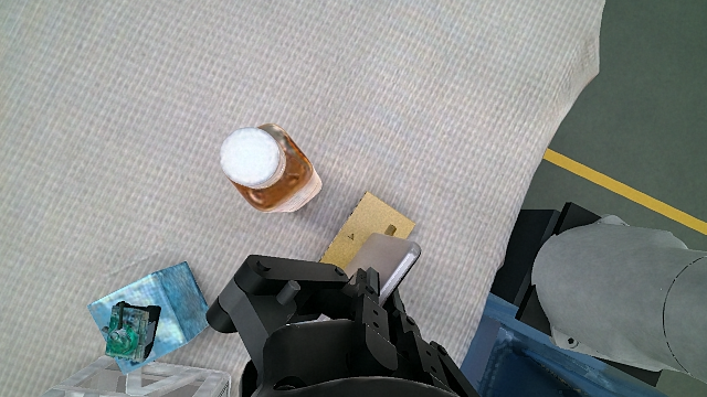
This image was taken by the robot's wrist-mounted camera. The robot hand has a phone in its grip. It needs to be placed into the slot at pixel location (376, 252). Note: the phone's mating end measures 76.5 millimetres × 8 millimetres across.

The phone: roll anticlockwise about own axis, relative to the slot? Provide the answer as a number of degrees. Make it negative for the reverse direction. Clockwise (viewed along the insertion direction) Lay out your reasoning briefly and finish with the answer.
Across its leading end, its midline runs from (336, 285) to (373, 236)
Matched to the slot, that would run from (337, 287) to (371, 234)
So it's rolled about 4° clockwise
Answer: -4

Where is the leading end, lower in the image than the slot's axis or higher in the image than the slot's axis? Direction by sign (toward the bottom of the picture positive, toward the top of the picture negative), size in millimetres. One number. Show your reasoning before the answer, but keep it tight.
Leading end at (355, 260), slot at (376, 252)
Gap along the axis ≈ 27.3 mm
Pushed straight in, it lands at (353, 256)
Its miss has a component of 3.6 px toward the bottom of the picture
Scale that way ≈ 0.83 px/mm
Offset = 3.6 / 0.83 = 4.3 mm
Answer: 4.3

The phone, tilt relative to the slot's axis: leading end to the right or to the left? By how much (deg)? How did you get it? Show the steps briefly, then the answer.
Leading end at (355, 260)
50 mm back along its center line: (359, 267)
If it were straight, that would be at (358, 270)
The difference has a component of 1.3 px to the right
At about 1.06 px/mm, that's 1.3 / 1.06 = 1.2 mm
Its back end leans asin(1.2 / 50) = 1° that way, so its leading end points to the left
Answer: left, 1°

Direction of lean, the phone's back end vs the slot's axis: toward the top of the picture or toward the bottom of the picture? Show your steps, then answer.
Leading end at (355, 260)
50 mm back along its center line: (359, 267)
If it were straight, that would be at (358, 270)
The difference has a component of 2.4 px toward the top of the picture
At about 1.07 px/mm, that's 2.4 / 1.07 = 2.2 mm
Its back end leans asin(2.2 / 50) = 3° that way, so its leading end points toward the bottom of the picture
Answer: up

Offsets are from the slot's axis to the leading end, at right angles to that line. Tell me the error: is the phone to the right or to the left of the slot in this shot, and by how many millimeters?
To the left, 27.3 millimeters

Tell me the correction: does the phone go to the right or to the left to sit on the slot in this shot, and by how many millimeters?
To the right, 27.3 millimeters

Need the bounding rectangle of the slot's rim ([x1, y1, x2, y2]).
[354, 223, 397, 282]

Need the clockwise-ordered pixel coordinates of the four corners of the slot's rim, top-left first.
(390, 223), (397, 228), (361, 282), (354, 278)

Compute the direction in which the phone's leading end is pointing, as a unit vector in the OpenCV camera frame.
[-0.08, 0.08, 0.99]

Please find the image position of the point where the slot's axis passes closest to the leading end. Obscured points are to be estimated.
(379, 256)
